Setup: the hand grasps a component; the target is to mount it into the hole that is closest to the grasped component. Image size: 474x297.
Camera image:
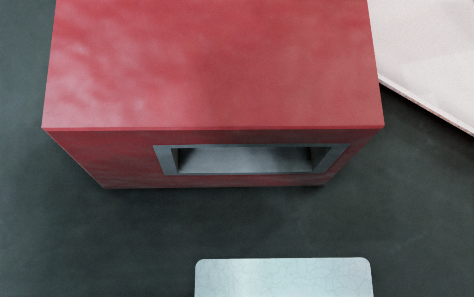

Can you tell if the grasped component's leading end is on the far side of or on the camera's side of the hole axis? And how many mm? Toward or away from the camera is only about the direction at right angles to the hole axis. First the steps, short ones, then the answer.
Leading end at [279, 263], hole at [248, 161]
Gap along the axis ≈ 27.0 mm
Pushed straight in, it lands at [273, 155]
Its miss has a component of 3.9 px towards the camera
Scale that way ≈ 1.09 px/mm
Offset = 3.9 / 1.09 = 3.6 mm
Answer: Camera's side, 3.6 mm
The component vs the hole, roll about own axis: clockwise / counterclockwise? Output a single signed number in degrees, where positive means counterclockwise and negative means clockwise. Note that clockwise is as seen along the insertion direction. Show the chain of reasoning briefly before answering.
Across its leading end, its midline runs from [201, 263] to [359, 262]
Matched to the hole, that would run from [201, 263] to [357, 263]
So it's rolled about 6° counterclockwise
Answer: 6
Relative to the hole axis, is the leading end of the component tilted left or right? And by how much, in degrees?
Right, 1 deg
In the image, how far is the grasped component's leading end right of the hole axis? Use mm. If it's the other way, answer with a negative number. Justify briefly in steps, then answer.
Leading end at [279, 263], hole at [248, 161]
Gap along the axis ≈ 27.0 mm
Pushed straight in, it lands at [273, 155]
Its miss has a component of 25.5 px right
Scale that way ≈ 3.78 px/mm
Offset = 25.5 / 3.78 = 6.7 mm
Answer: 6.7
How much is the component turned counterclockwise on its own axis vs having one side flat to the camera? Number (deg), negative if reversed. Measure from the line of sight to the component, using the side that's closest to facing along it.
-2
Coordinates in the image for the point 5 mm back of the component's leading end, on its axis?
[280, 284]
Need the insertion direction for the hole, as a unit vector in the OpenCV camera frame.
[-0.03, -0.95, 0.31]
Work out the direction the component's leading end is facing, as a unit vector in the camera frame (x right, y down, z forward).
[0.00, -0.94, 0.35]
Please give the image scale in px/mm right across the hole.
3.7
